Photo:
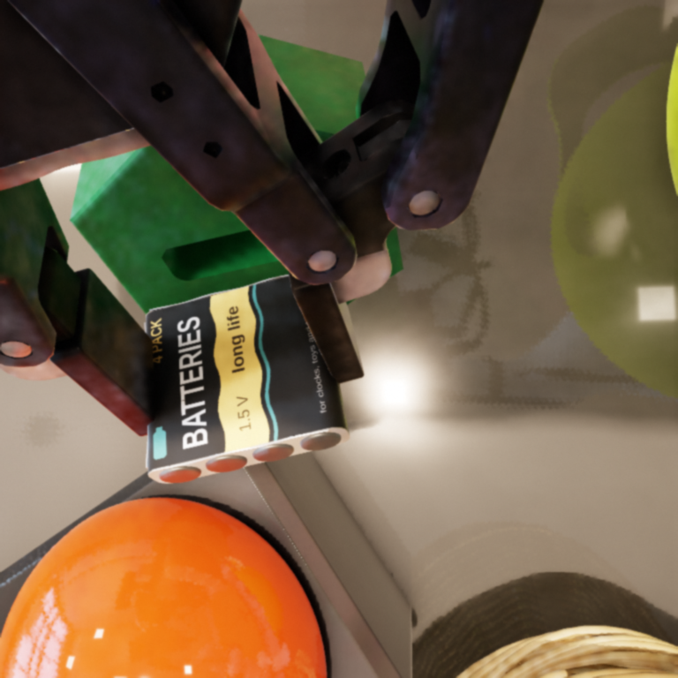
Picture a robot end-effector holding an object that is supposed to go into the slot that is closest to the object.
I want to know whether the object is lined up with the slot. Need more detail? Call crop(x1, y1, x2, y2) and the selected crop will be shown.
crop(40, 130, 460, 550)
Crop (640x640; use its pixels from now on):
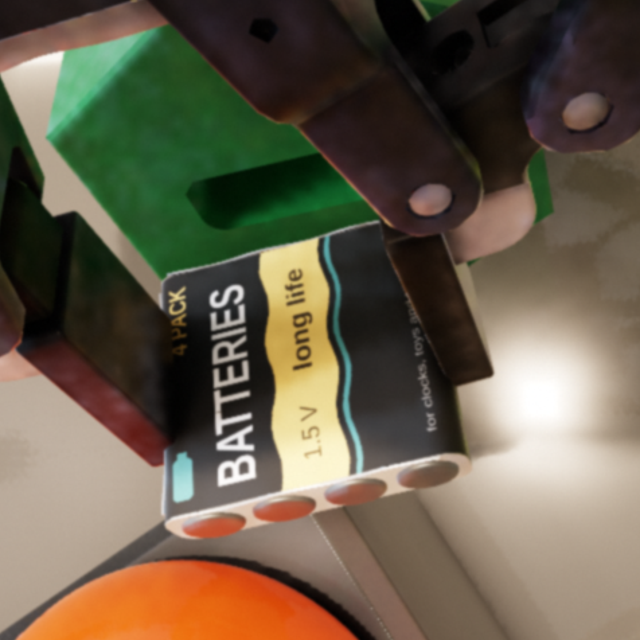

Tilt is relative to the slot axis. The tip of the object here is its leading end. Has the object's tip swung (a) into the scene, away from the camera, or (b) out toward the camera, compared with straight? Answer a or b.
b

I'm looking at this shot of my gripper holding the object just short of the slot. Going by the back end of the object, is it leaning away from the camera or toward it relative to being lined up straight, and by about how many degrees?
Away from the camera, 4.7°

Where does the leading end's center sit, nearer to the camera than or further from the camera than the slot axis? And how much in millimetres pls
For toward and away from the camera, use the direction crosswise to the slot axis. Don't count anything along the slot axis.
Further, 3.9 mm

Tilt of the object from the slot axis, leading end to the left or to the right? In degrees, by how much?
Left, 4.2°

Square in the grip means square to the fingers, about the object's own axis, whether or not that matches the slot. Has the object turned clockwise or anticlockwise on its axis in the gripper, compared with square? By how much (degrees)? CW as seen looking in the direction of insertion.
Clockwise, 0.5°

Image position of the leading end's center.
[294, 258]

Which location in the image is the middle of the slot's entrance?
[323, 181]

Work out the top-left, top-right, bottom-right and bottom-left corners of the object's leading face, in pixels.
[152, 274], [416, 205], [430, 243], [182, 306]

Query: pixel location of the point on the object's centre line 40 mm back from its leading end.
[317, 483]

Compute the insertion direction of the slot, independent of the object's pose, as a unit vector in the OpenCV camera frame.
[-0.11, -0.81, 0.57]

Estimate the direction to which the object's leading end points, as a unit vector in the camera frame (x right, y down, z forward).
[-0.17, -0.85, 0.49]

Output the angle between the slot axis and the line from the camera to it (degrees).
45.9°

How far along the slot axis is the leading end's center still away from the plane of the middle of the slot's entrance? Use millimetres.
14.0 mm

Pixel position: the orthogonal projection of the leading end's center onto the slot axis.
[325, 242]
